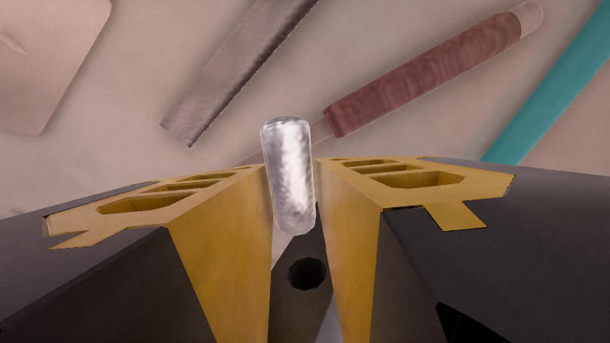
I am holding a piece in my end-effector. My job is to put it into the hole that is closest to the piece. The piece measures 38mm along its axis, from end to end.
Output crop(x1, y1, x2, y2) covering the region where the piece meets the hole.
crop(190, 33, 500, 343)
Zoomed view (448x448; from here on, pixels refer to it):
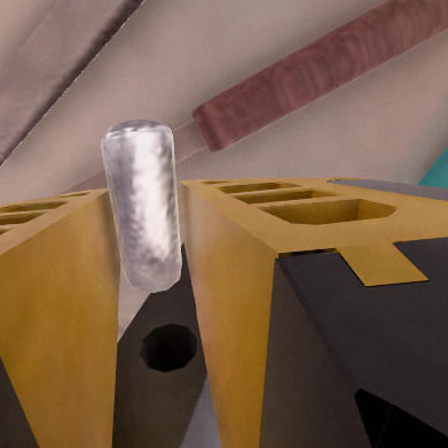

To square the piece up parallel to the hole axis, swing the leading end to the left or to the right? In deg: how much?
right, 4.1 degrees

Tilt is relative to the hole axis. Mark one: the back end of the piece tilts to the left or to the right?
right

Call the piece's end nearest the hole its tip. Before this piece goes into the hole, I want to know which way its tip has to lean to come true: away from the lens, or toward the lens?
Toward the lens

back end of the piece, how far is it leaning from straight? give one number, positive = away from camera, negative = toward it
-4.4°

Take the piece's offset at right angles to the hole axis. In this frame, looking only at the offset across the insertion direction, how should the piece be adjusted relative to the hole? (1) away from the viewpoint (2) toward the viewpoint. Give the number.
2

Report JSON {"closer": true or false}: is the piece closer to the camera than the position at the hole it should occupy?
{"closer": false}

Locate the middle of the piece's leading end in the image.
[154, 277]

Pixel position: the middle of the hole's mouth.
[168, 346]

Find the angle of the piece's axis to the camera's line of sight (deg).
47.5 degrees

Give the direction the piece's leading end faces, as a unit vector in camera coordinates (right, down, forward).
[0.08, 0.86, 0.51]

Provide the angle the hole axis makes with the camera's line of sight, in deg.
41.7 degrees

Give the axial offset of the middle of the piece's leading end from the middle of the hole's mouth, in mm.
18 mm

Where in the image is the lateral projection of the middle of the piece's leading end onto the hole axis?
[156, 291]

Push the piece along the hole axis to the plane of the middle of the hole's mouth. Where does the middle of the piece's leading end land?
[166, 330]
